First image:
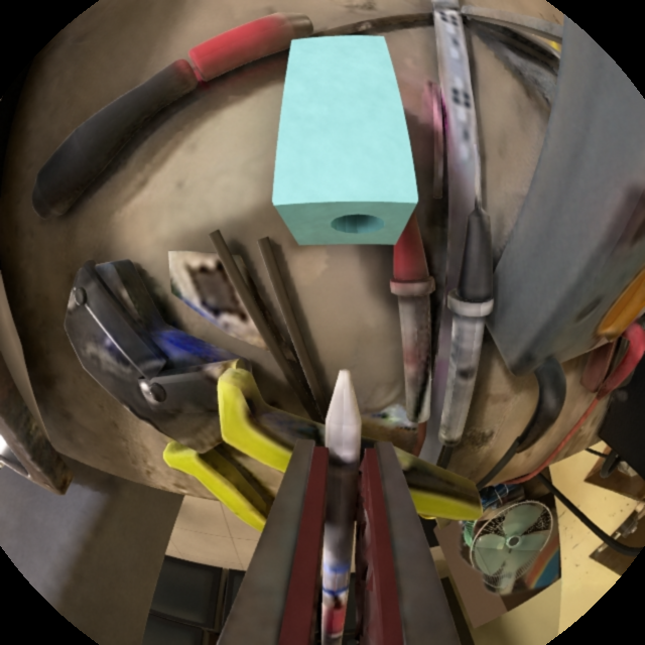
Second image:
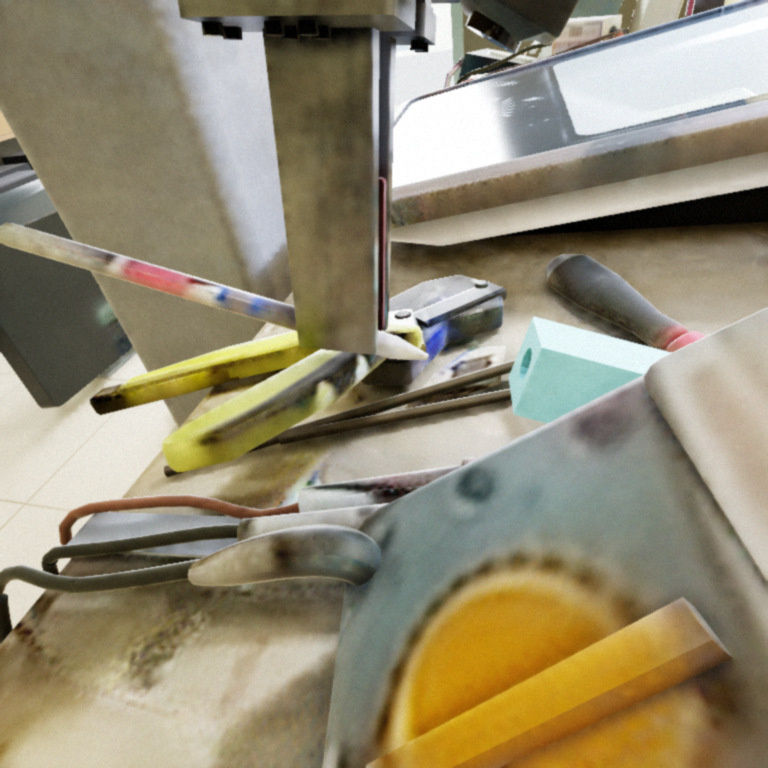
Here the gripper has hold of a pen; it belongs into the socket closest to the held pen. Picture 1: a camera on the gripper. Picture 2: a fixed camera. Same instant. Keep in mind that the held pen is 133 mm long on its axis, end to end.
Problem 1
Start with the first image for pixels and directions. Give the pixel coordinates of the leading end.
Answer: (344, 369)
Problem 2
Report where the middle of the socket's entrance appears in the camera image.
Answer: (357, 224)
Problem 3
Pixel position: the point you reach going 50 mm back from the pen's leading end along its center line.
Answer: (337, 555)
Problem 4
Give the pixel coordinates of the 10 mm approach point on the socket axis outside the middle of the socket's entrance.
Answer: (358, 278)
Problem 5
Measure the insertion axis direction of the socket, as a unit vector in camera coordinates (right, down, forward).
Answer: [0.01, -1.00, 0.02]
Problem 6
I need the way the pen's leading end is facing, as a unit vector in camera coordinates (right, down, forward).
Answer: [0.01, -1.00, 0.05]
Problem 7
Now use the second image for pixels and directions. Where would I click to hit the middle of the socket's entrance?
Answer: (525, 363)
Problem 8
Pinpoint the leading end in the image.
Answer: (428, 357)
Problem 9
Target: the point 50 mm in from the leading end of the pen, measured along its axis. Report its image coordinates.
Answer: (267, 310)
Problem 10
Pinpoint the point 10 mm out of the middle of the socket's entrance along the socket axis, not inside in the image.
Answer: (491, 354)
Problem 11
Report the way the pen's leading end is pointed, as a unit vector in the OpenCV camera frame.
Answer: [0.96, 0.28, -0.02]
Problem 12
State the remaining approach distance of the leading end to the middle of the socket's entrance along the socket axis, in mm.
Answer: 26.7 mm
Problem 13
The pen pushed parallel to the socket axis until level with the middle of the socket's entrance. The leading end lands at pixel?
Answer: (515, 381)
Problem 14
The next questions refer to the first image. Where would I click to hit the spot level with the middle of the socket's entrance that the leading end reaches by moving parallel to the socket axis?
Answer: (344, 237)
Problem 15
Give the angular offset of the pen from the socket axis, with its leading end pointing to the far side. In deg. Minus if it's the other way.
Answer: 1
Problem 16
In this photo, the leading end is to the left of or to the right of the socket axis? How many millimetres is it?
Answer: Left, 2.6 mm
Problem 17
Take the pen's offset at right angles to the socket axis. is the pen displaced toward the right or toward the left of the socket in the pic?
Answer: toward the left
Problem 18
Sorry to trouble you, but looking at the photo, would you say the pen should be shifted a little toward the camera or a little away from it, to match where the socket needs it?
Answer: toward
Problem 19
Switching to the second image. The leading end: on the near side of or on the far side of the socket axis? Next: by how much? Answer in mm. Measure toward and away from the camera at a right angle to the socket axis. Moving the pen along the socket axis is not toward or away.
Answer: Far side, 5.4 mm
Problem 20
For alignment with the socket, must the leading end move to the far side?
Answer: No
